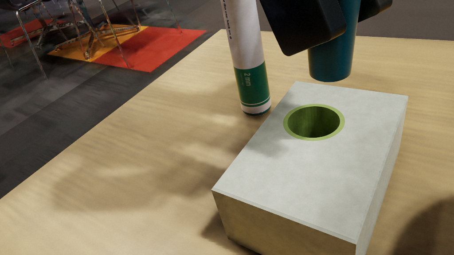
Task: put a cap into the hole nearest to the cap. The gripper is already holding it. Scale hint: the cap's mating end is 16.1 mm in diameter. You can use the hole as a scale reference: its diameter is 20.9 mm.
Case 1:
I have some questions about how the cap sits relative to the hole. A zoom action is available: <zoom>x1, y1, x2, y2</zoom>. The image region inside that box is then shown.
<zoom>220, 20, 410, 210</zoom>
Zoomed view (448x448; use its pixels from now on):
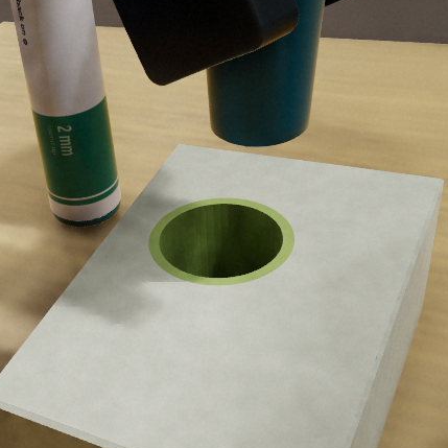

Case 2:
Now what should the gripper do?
Shift the cap 6.4 mm left and 5.1 mm away from the camera. Then guide it straight in.

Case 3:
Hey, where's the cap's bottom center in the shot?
x=258, y=123

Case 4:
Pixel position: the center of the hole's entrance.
x=219, y=238

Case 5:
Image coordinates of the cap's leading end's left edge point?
x=209, y=126

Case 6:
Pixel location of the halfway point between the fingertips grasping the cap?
x=277, y=29

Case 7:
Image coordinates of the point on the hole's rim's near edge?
x=219, y=278

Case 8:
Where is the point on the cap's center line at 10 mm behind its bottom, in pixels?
x=260, y=60

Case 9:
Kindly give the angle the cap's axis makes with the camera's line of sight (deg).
59.8°

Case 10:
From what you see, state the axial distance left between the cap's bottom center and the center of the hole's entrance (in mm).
25.3 mm

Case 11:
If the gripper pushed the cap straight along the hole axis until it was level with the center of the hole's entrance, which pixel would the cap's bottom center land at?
x=259, y=256

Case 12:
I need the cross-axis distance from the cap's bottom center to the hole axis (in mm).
8.2 mm
